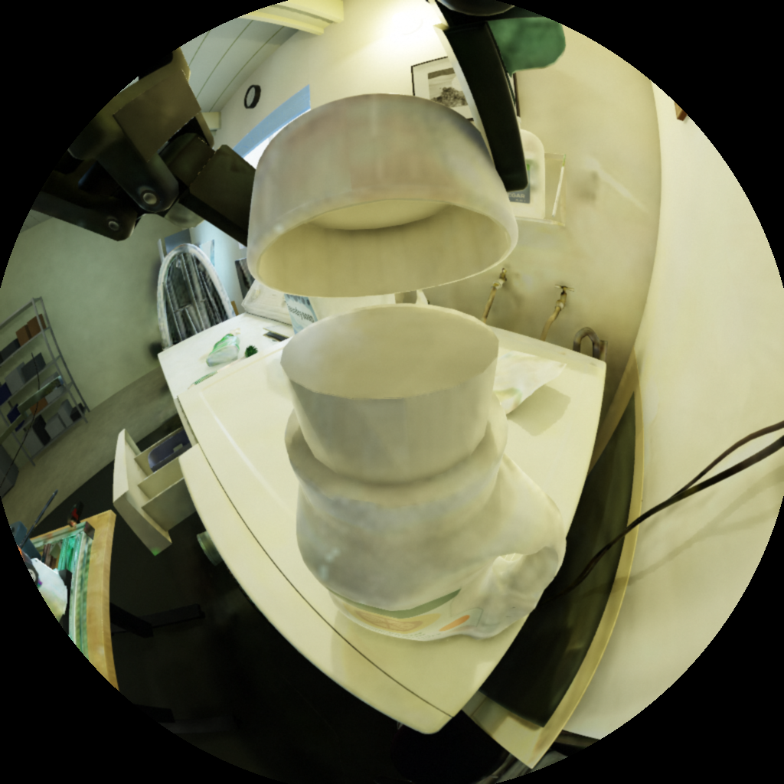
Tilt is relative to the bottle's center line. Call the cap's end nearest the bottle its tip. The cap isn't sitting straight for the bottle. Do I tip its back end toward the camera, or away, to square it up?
Toward
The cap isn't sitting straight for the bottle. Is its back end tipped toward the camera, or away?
Away
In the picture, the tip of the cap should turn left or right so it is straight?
left
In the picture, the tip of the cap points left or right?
right
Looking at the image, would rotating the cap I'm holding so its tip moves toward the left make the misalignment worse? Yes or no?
No
